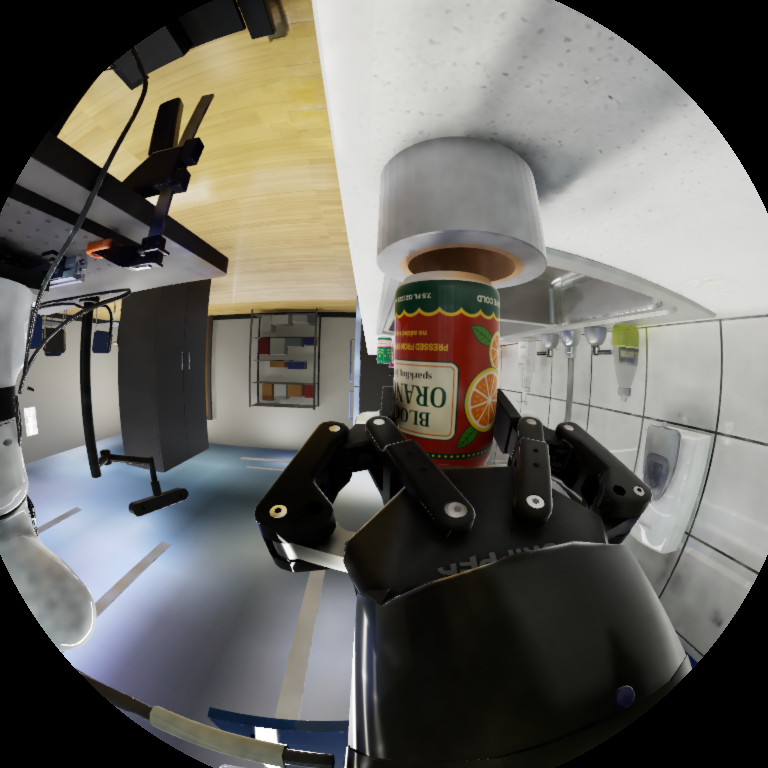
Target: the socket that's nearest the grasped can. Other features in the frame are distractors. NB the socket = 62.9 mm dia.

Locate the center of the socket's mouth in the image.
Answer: (461, 268)
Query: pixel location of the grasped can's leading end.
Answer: (447, 281)
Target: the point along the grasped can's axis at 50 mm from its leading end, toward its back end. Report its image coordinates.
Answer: (446, 370)
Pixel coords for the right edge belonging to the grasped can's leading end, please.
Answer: (491, 282)
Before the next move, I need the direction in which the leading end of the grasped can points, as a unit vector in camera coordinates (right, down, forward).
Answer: [0.02, -0.99, -0.12]
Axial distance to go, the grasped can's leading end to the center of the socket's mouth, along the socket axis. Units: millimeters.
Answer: 10.0 mm
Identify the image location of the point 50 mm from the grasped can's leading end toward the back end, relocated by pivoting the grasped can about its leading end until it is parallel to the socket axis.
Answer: (446, 371)
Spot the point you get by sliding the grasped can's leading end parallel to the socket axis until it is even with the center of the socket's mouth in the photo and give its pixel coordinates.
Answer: (447, 264)
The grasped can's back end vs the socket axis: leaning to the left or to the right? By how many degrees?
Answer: Left, 0.2°
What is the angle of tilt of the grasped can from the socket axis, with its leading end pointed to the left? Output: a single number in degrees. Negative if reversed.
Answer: -0.2
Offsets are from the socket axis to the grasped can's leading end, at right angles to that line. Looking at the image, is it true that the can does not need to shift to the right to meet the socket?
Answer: No
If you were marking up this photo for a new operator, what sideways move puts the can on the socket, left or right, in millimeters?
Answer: Right, 8.5 mm
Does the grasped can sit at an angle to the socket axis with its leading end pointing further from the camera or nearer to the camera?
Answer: Nearer
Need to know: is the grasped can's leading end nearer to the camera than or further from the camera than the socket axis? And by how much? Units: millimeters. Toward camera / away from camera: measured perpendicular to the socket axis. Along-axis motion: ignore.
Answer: Nearer, 6.7 mm
